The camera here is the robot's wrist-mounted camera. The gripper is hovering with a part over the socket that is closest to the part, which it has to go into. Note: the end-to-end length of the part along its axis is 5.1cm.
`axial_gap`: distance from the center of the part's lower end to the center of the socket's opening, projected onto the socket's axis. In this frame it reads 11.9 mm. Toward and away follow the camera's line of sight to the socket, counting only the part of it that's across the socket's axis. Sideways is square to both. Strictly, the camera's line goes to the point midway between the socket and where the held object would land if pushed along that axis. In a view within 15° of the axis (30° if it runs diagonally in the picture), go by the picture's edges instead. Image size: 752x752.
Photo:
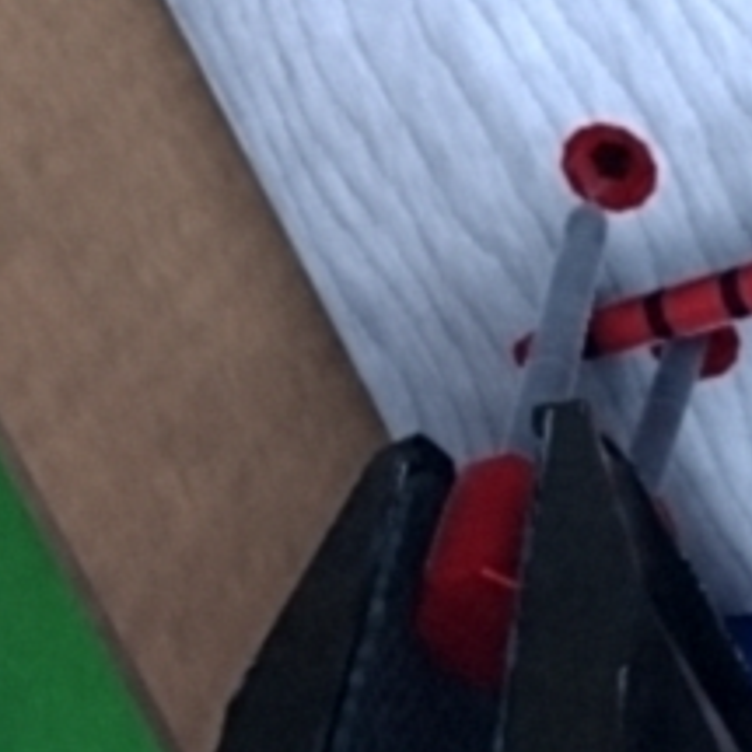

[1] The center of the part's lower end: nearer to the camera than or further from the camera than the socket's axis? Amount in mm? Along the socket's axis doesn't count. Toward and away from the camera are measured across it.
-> 2.8 mm nearer
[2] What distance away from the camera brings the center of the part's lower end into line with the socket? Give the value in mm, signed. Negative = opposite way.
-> 2.8
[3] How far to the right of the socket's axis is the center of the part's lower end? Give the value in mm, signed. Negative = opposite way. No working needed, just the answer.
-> 0.2
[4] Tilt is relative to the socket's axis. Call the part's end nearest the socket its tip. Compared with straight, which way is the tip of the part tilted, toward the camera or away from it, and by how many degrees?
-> Away from the camera, 5°
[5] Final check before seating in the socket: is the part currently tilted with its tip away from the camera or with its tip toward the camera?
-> It is tilted with its tip 5° away from the camera.
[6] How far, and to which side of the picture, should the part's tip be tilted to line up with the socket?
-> 7° to the right
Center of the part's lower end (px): [591, 208]
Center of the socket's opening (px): [609, 167]
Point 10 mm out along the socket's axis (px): [582, 219]
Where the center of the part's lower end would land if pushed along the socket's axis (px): [622, 147]
